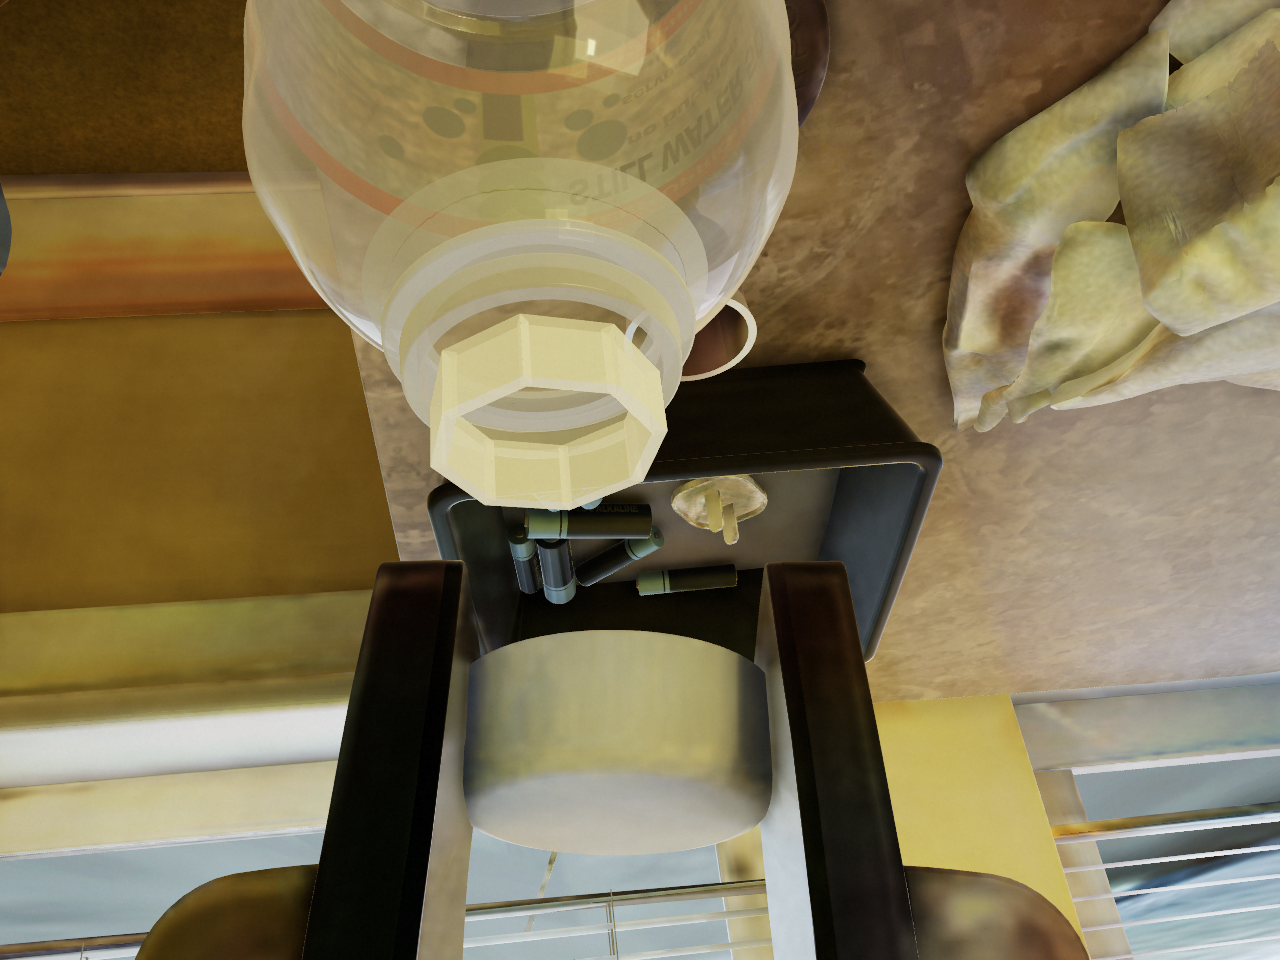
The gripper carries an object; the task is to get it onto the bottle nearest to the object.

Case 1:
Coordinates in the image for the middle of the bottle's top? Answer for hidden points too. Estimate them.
(548, 449)
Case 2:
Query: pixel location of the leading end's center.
(614, 695)
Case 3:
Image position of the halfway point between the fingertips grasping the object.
(613, 629)
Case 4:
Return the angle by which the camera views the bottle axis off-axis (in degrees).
55°
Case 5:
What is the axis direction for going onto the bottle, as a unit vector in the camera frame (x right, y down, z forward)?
[-0.10, -0.84, 0.54]
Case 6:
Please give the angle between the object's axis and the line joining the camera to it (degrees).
68°
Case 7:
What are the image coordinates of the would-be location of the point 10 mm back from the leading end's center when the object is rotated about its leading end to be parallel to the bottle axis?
(624, 805)
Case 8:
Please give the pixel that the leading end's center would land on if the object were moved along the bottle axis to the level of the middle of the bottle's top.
(594, 476)
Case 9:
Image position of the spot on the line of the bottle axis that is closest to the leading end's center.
(564, 675)
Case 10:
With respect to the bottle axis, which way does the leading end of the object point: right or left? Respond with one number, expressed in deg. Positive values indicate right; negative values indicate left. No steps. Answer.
5
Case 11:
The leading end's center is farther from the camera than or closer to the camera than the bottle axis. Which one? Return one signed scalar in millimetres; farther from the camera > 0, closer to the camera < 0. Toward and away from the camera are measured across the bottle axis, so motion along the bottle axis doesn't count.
5.4
